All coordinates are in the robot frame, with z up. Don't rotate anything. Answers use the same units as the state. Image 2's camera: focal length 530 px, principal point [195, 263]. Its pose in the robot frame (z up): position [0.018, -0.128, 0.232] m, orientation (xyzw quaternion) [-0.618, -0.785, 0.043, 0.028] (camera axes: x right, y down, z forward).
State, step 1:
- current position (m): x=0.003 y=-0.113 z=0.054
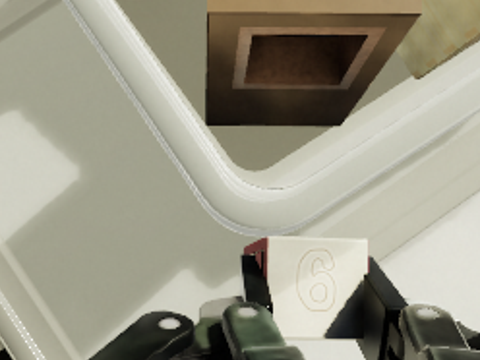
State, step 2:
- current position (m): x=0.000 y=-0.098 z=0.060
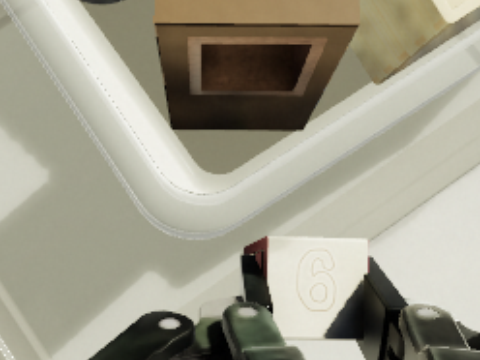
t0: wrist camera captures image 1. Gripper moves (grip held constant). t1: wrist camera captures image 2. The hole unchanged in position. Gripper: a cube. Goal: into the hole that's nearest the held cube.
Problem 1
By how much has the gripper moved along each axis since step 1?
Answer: x=-0.003 y=0.015 z=0.006
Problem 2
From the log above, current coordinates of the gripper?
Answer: x=0.000 y=-0.098 z=0.060
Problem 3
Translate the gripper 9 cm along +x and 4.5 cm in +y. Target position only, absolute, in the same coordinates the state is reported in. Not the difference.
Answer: x=0.090 y=-0.053 z=0.060
